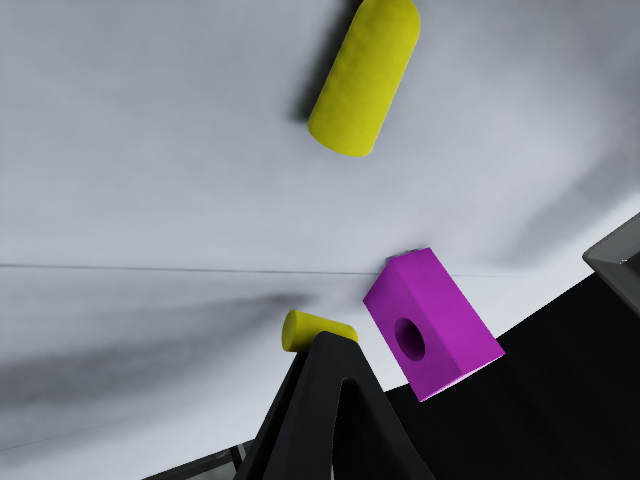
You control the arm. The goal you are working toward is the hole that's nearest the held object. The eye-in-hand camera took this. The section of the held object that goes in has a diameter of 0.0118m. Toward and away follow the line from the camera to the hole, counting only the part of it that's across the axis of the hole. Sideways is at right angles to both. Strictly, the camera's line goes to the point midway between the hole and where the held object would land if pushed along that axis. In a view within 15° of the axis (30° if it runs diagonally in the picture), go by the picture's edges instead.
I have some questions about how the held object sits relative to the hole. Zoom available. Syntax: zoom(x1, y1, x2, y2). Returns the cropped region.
zoom(270, 200, 490, 420)
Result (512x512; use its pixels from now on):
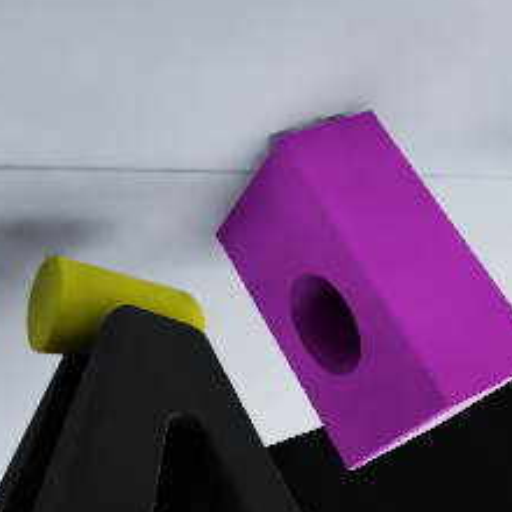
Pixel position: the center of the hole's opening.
(323,324)
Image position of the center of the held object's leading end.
(200,330)
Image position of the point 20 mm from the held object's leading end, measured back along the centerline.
(73,308)
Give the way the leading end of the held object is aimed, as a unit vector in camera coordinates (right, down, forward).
[0.90, 0.25, 0.36]
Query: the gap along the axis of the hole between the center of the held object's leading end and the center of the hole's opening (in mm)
21.2 mm
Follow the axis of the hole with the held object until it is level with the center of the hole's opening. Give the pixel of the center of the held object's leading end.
(314,285)
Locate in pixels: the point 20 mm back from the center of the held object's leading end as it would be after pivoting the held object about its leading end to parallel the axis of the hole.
(77,380)
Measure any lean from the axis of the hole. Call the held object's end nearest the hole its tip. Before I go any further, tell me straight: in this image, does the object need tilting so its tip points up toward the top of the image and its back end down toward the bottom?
Yes
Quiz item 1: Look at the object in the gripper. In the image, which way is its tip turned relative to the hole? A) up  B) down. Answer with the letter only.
B
